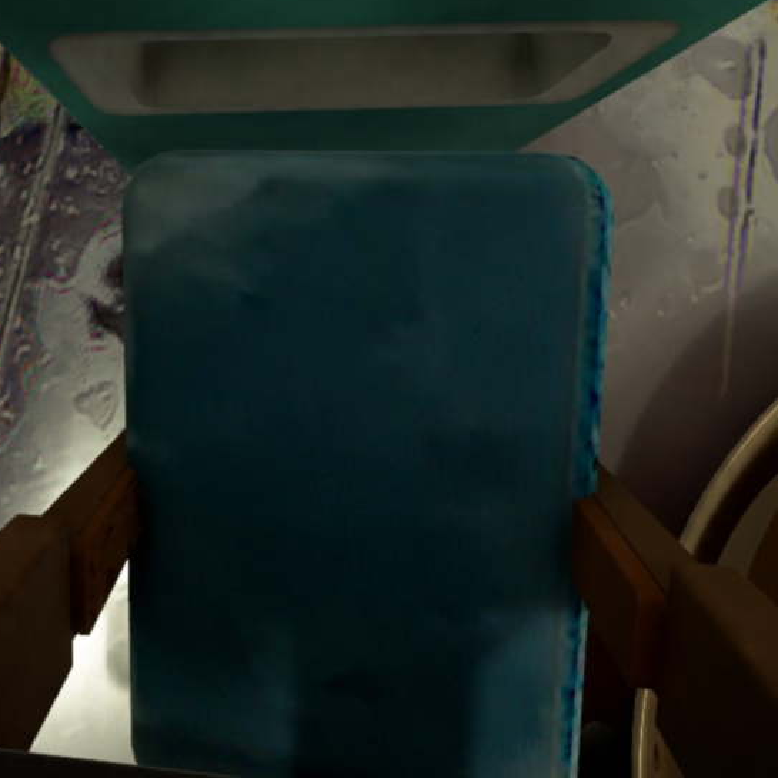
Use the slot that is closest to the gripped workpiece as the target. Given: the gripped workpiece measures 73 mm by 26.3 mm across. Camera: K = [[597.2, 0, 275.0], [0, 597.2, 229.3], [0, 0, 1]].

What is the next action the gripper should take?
Swing the gripped workpiece's back end 4° to the right and 13° toward the viewer, pivoting on its leading end. Twist it 8° clockwise, as seen from its back end. Then slide it straight in.
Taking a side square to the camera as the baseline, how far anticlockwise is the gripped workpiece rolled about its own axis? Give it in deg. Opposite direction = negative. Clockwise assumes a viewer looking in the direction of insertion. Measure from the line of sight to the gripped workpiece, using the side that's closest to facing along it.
-2
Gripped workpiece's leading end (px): (356, 152)
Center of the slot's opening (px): (352, 74)
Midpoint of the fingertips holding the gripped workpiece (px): (347, 468)
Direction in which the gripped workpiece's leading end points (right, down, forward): [0.01, -0.99, -0.10]
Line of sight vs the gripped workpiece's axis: 88°
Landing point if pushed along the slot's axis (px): (352, 74)
